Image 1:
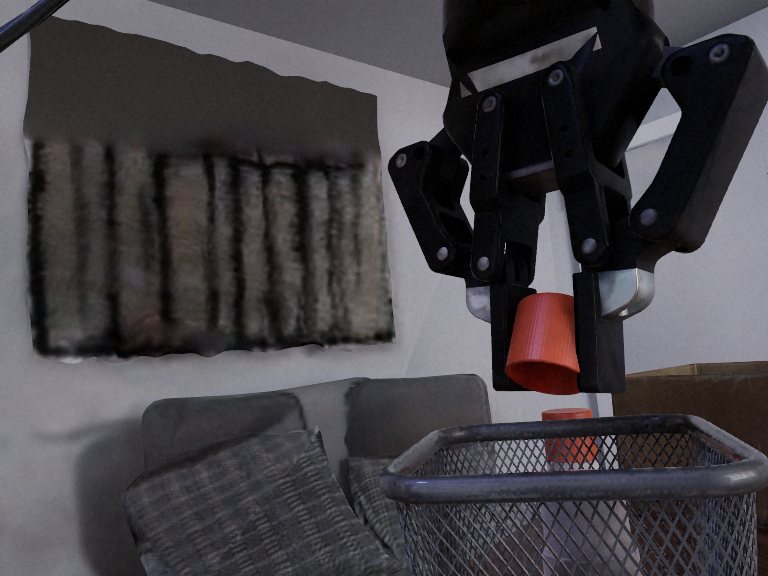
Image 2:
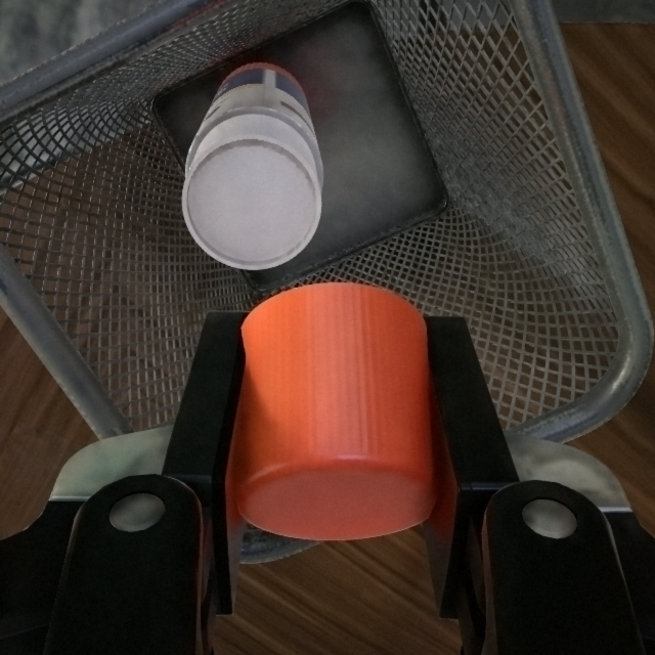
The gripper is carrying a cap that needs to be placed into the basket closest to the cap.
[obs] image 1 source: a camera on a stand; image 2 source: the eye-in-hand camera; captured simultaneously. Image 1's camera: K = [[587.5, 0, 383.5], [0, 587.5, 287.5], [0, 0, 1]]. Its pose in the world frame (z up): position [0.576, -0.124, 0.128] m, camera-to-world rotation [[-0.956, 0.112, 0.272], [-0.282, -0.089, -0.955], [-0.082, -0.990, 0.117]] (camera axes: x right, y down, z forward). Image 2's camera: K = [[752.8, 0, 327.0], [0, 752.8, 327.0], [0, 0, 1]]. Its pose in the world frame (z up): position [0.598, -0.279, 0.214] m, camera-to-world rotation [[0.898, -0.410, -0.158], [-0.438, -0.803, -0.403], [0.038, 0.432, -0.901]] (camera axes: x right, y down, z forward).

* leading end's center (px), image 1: (546, 378)
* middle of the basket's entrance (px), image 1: (555, 442)
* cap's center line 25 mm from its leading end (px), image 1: (556, 312)
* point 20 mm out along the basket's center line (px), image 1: (548, 379)
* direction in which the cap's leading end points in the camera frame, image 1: [-0.27, 0.84, -0.47]
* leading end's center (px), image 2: (333, 338)
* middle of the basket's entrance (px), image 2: (323, 284)
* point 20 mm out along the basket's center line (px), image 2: (327, 337)
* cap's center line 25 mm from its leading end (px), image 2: (339, 504)
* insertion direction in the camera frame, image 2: [-0.04, -0.43, 0.90]
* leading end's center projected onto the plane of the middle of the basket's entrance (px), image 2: (327, 284)
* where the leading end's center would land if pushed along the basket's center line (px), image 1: (553, 441)
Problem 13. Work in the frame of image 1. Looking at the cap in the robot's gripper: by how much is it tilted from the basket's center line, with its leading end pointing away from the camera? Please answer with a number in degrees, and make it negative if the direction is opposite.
-27.0
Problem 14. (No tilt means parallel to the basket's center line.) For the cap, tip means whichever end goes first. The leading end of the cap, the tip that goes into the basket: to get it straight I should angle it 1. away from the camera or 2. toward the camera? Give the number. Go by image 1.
1
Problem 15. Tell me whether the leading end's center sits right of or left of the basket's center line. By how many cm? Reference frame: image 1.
left, 0.07 cm
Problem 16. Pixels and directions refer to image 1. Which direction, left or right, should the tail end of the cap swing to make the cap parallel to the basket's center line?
left
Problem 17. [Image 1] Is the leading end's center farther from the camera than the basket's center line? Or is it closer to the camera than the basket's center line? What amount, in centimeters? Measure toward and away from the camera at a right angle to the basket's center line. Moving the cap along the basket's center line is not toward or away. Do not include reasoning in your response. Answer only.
farther, 0.04 cm
